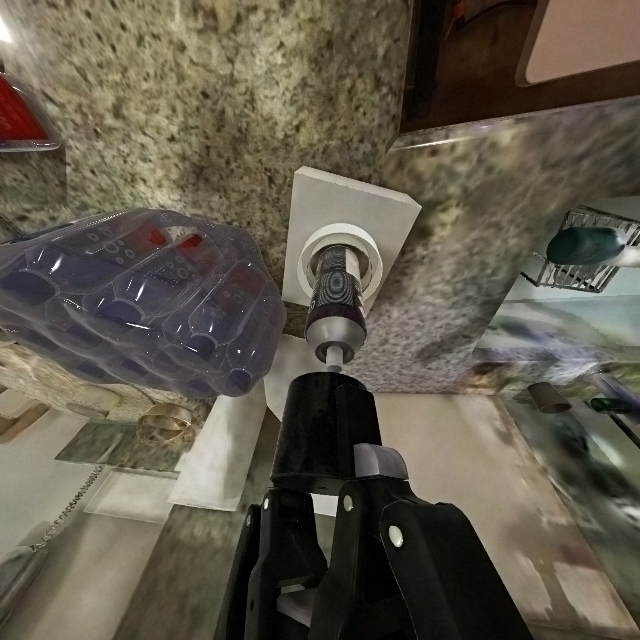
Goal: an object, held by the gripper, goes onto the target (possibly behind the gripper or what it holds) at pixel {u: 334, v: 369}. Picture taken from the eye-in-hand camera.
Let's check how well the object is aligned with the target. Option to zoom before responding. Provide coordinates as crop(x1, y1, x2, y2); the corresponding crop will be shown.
crop(280, 350, 410, 480)
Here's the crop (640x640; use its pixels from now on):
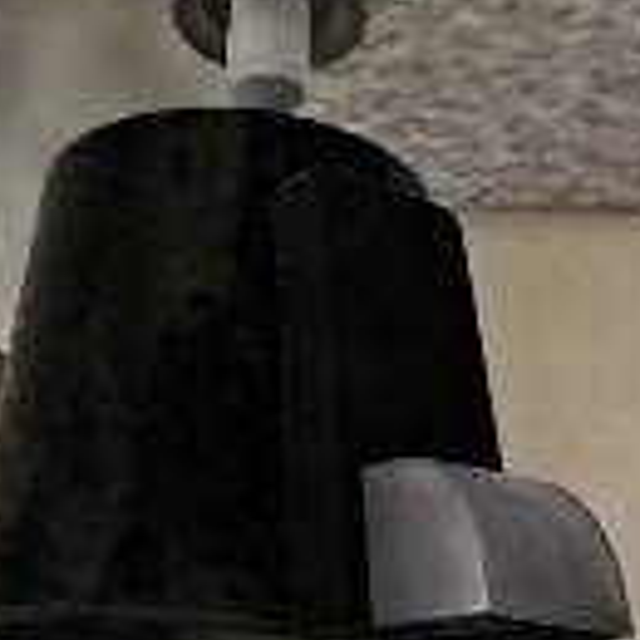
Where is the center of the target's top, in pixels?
(265, 97)
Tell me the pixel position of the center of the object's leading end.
(235, 216)
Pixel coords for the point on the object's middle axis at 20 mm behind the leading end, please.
(226, 376)
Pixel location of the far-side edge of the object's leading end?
(233, 300)
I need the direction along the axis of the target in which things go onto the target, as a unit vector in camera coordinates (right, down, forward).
[0.09, -0.67, 0.73]
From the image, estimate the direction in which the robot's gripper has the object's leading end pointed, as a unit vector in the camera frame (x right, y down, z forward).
[0.09, -0.67, 0.74]
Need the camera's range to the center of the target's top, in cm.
14.5 cm
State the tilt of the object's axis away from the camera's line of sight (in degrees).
63
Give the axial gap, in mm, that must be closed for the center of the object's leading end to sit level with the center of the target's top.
17.1 mm
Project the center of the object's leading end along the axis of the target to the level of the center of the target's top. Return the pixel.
(242, 105)
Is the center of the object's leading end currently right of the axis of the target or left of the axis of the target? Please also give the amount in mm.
3.3 mm left
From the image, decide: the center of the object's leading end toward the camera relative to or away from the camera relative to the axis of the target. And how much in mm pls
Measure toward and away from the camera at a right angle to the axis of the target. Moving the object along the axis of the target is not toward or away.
2.6 mm away
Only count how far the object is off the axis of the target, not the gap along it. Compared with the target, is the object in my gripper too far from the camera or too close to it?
It's too far from the camera.
